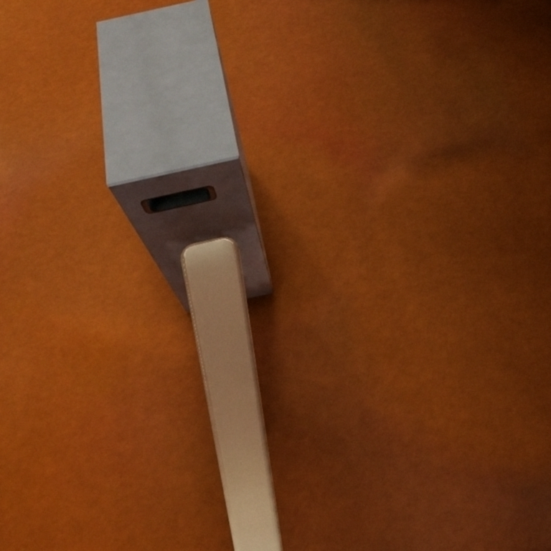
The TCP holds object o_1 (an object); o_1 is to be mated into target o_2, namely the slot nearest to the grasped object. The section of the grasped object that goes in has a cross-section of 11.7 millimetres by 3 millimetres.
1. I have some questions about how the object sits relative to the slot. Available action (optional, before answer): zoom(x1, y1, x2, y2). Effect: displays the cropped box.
zoom(10, 140, 330, 460)
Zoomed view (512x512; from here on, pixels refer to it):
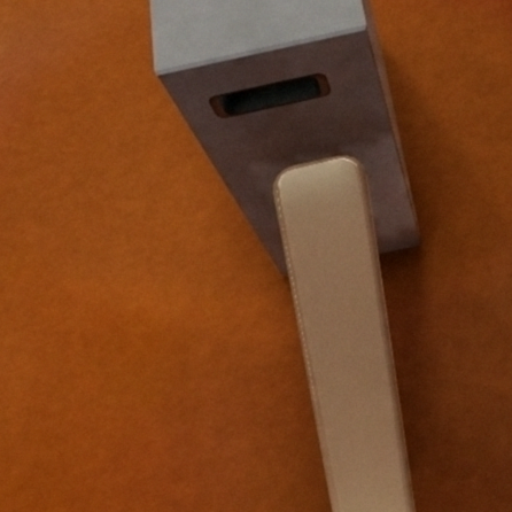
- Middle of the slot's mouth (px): [270, 96]
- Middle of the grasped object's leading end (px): [317, 165]
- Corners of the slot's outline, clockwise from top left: [216, 97], [315, 75], [323, 95], [226, 116]
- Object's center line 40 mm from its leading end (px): [368, 474]
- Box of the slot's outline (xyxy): [216, 75, 323, 116]
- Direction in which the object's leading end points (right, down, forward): [-0.19, -0.84, 0.50]
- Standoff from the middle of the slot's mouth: 11 mm
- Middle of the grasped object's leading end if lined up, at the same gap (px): [280, 169]
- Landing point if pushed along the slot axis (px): [305, 92]
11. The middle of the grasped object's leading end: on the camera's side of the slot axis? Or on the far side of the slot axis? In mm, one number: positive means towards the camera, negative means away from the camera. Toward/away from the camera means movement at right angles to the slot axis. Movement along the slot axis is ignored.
0
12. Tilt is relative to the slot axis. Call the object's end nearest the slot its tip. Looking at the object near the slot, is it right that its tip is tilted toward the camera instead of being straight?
No
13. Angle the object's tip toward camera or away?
toward
